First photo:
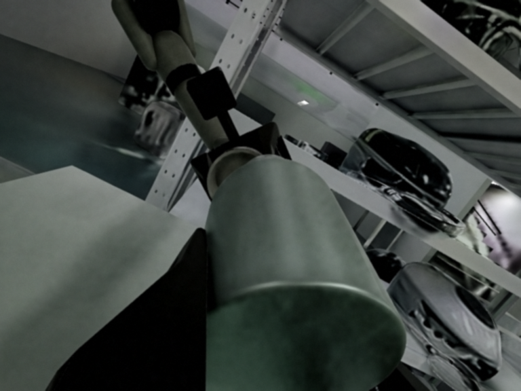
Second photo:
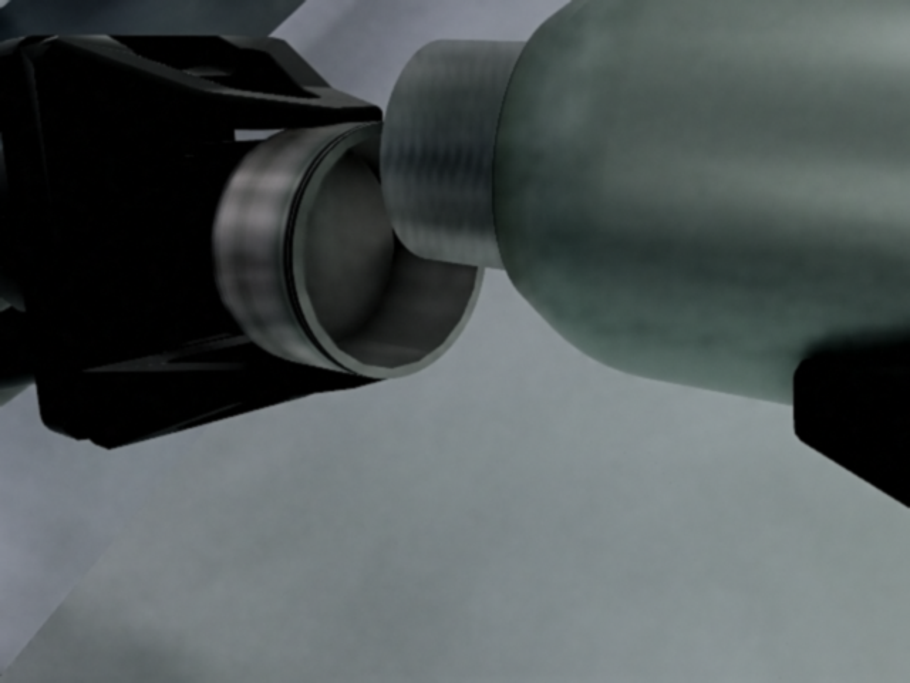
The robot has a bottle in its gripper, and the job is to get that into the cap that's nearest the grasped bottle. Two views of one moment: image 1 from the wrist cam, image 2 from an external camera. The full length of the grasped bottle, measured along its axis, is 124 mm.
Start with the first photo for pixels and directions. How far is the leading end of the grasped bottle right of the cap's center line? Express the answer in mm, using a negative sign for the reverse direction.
+19.9
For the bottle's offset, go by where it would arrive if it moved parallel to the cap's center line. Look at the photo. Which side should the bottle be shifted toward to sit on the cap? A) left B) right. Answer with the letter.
A
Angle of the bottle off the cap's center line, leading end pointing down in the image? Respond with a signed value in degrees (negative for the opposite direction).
-15.5
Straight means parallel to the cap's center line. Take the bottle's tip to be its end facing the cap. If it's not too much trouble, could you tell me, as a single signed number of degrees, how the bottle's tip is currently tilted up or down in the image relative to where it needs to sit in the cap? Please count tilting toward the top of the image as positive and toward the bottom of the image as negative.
+15.5°
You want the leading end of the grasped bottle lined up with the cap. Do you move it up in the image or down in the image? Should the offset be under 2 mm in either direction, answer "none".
down
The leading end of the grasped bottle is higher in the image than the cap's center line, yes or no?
yes
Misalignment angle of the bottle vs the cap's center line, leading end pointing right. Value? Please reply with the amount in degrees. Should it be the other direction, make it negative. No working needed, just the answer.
-0.7
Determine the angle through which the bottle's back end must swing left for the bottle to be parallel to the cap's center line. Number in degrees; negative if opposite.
+0.7
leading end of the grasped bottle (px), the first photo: (267, 181)
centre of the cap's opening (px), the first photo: (241, 183)
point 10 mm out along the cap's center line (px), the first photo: (240, 186)
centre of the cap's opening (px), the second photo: (397, 251)
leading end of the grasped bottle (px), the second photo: (442, 151)
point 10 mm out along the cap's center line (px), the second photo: (431, 254)
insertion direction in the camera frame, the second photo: [-0.70, -0.11, 0.71]
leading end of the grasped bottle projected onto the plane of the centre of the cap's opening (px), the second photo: (411, 151)
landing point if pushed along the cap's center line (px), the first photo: (267, 179)
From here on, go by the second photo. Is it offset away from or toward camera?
Away
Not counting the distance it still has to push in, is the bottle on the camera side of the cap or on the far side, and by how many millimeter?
On the far side, 3.2 mm.
